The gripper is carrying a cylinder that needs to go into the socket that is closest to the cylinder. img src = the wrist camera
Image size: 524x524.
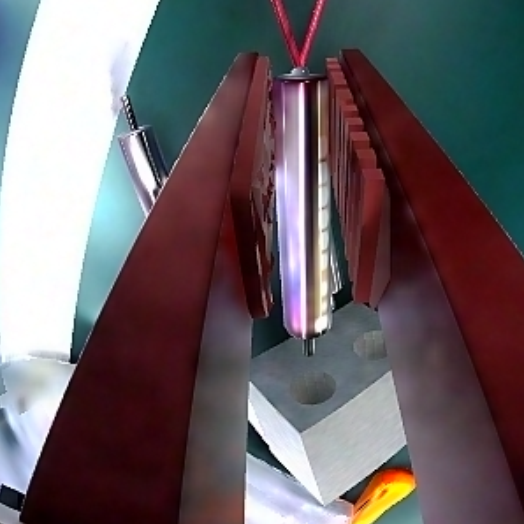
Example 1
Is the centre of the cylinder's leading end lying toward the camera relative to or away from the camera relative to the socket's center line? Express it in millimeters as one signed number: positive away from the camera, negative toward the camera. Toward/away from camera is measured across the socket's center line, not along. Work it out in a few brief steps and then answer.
Leading end at (308, 353), socket at (312, 387)
Gap along the axis ≈ 12.1 mm
Pushed straight in, it lands at (314, 380)
Its miss has a component of 6.2 px away from the camera
Scale that way ≈ 2.64 px/mm
Offset = 6.2 / 2.64 = 2.3 mm
=> 2.3

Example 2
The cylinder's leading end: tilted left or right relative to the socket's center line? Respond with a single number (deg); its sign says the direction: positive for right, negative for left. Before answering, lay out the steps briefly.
Leading end at (308, 353)
50 mm back along its center line: (301, 176)
If it were straight, that would be at (275, 180)
The difference has a component of 26.1 px right
At about 4.97 px/mm, that's 26.1 / 4.97 = 5.3 mm
Its back end leans asin(5.3 / 50) = 6° that way, so its leading end points left
=> -6

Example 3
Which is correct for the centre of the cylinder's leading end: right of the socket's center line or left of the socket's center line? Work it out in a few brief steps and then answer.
Leading end at (308, 353), socket at (312, 387)
Gap along the axis ≈ 12.1 mm
Pushed straight in, it lands at (314, 380)
Its miss has a component of 3.1 px right
Scale that way ≈ 3.69 px/mm
Offset = 3.1 / 3.69 = 0.8 mm
=> Right

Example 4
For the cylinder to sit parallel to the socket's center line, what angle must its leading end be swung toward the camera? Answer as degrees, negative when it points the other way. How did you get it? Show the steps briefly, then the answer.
If it were straight, the cylinder would be seen about 43° from end-on
It's seen about 44° from end-on
Its back end leans 44 - 43 = 1° away from the camera, so its leading end points toward the camera
=> -1
